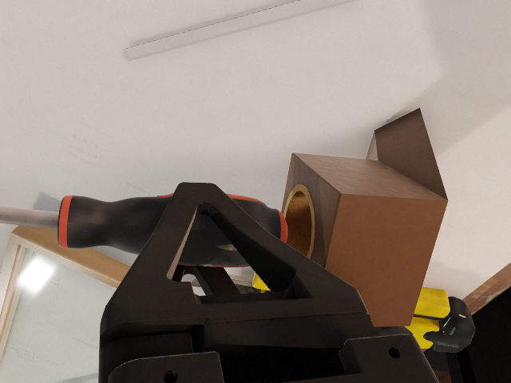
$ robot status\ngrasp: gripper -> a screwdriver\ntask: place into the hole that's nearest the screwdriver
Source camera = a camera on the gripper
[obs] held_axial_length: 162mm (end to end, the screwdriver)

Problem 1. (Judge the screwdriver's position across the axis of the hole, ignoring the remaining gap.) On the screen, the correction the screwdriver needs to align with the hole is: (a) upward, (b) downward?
(a) upward

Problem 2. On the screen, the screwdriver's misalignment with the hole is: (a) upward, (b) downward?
(b) downward

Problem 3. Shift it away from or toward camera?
Toward

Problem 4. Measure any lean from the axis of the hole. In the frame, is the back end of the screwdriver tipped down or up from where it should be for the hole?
up

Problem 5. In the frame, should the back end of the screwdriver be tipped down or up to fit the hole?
down

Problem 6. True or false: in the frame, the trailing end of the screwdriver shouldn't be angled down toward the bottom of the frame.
False
